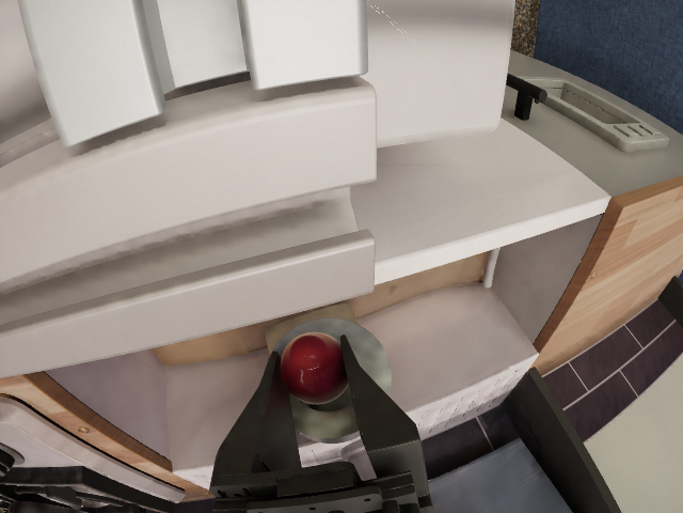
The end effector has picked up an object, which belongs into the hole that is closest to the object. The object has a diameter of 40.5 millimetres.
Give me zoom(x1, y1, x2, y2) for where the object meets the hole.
zoom(260, 290, 410, 440)
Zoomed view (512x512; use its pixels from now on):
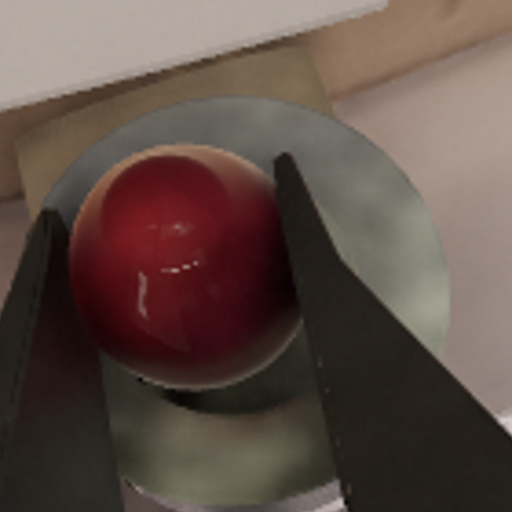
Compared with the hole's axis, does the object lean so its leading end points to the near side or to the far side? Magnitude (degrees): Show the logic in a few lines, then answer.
If it were straight, the object would be seen about 16° from end-on
It's seen about 16° from end-on
Its back end leans 16 - 16 = 0°
=> 0°
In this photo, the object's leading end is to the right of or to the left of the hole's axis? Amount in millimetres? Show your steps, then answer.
Leading end at (196, 279), hole at (229, 290)
Gap along the axis ≈ 1.4 mm
Pushed straight in, it lands at (197, 281)
Its miss has a component of 27.9 px left
Scale that way ≈ 5.8 px/mm
Offset = 27.9 / 5.8 = 4.8 mm
=> 4.8 mm left
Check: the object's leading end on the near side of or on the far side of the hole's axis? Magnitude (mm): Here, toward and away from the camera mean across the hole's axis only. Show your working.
Leading end at (196, 279), hole at (229, 290)
Gap along the axis ≈ 1.4 mm
Pushed straight in, it lands at (197, 281)
Its miss has a component of 17.9 px to the far side
Scale that way ≈ 5.48 px/mm
Offset = 17.9 / 5.48 = 3.3 mm
=> 3.3 mm to the far side
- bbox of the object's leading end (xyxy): [82, 173, 313, 391]
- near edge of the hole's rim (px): (267, 410)
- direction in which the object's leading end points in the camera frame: [0.06, 0.55, 0.83]
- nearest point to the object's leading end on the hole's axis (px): (228, 288)
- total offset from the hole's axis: 5.8 mm
